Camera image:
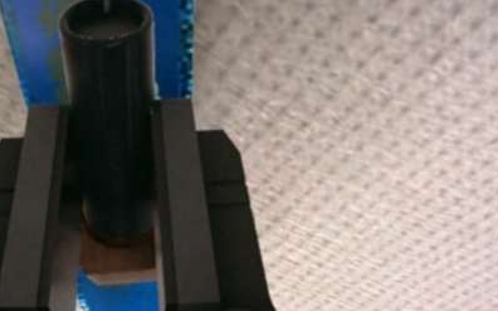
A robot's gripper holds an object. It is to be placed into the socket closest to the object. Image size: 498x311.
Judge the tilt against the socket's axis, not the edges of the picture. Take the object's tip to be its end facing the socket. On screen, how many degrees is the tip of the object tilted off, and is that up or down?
27°, down
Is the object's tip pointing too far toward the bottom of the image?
Yes
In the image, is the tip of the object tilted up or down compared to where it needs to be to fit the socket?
down
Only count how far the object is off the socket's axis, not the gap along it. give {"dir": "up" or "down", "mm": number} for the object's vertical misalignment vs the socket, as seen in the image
{"dir": "down", "mm": 2}
